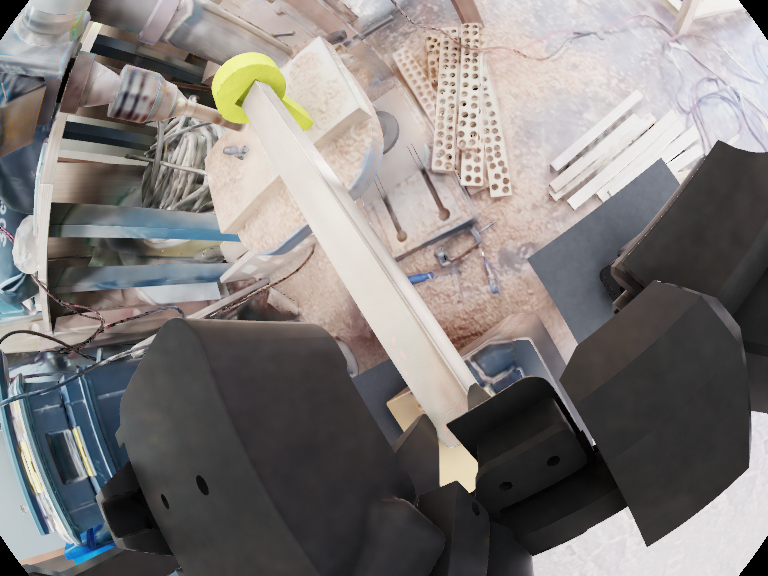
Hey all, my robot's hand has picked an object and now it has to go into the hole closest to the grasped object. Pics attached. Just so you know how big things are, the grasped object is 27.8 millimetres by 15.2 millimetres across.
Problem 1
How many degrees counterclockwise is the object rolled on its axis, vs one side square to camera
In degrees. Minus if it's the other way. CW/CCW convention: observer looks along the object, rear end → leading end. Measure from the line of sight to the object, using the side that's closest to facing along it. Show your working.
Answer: Across its leading end, its midline runs from (247, 108) to (262, 82)
Square to the camera, that would run from (241, 104) to (268, 87)
So it's rolled about 34° counterclockwise
So: +34

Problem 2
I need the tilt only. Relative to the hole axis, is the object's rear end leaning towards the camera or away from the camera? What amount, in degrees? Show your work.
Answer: If it were straight, the object would be seen about 36° from end-on
It's seen about 33° from end-on
Its rear end leans 36 - 33 = 3° towards the camera, so its leading end points away from the camera
So: towards, 3 degrees

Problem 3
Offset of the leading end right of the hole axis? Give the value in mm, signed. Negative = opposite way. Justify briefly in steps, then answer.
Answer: Leading end at (254, 95), hole at (251, 95)
Gap along the axis ≈ 3.8 mm
Pushed straight in, it lands at (253, 93)
Its miss has a component of 2.8 px right
Scale that way ≈ 1.12 px/mm
Offset = 2.8 / 1.12 = 2.5 mm
So: +2.5

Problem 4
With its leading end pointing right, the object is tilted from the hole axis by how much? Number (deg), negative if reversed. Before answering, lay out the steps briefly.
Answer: Leading end at (254, 95)
50 mm back along its center line: (272, 122)
If it were straight, that would be at (270, 126)
The difference has a component of 3.4 px right
At about 1.26 px/mm, that's 3.4 / 1.26 = 2.7 mm
Its rear end leans asin(2.7 / 50) = 3° that way, so its leading end points left
So: -3

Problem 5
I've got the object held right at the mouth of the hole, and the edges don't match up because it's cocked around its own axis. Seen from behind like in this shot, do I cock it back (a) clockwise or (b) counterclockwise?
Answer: a
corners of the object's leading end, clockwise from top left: (255, 80), (269, 84), (254, 109), (240, 106)
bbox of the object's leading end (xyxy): [240, 80, 269, 109]
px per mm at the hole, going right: 1.1
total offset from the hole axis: 2.6 mm
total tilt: 4 degrees
